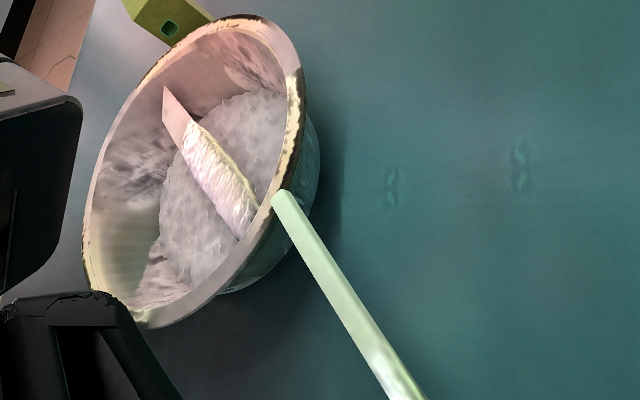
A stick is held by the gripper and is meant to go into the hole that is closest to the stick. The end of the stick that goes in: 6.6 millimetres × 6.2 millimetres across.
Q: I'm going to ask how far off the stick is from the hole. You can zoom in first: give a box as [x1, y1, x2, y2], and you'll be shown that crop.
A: [60, 0, 440, 380]
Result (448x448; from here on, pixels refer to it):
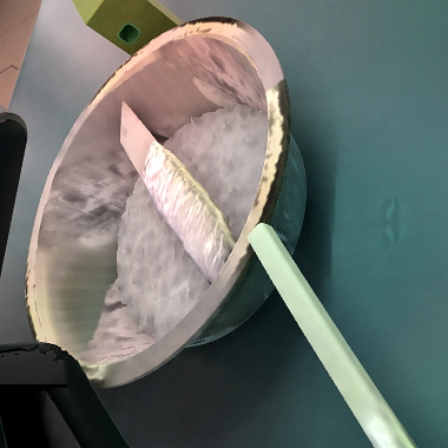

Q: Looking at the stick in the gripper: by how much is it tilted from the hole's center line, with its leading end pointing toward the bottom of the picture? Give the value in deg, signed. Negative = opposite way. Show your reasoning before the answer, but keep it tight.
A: Leading end at (259, 232)
50 mm back along its center line: (363, 387)
If it were straight, that would be at (362, 388)
The difference has a component of 0.3 px toward the top of the picture
At about 2.35 px/mm, that's 0.3 / 2.35 = 0.1 mm
Its tail end leans asin(0.1 / 50) = 0° that way
Answer: 0

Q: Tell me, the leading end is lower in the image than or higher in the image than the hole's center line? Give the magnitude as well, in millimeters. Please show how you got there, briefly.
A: Leading end at (259, 232), hole at (129, 33)
Gap along the axis ≈ 143.3 mm
Pushed straight in, it lands at (120, 22)
Its miss has a component of 13.3 px toward the top of the picture
Scale that way ≈ 2.32 px/mm
Offset = 13.3 / 2.32 = 5.7 mm
Answer: 5.7 mm higher

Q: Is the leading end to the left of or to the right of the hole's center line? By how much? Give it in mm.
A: 2.2 mm left

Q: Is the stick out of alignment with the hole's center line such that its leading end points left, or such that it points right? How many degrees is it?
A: 0°

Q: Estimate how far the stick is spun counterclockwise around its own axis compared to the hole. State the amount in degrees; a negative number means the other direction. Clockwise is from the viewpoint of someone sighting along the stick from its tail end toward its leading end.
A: 1

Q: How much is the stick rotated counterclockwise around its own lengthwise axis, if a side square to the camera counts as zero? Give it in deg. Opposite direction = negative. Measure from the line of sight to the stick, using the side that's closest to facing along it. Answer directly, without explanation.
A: 22
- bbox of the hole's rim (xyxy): [119, 24, 138, 43]
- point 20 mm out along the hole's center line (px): (141, 52)
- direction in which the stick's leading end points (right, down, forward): [-0.48, -0.64, 0.61]
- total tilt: 0°
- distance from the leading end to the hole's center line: 6.2 mm
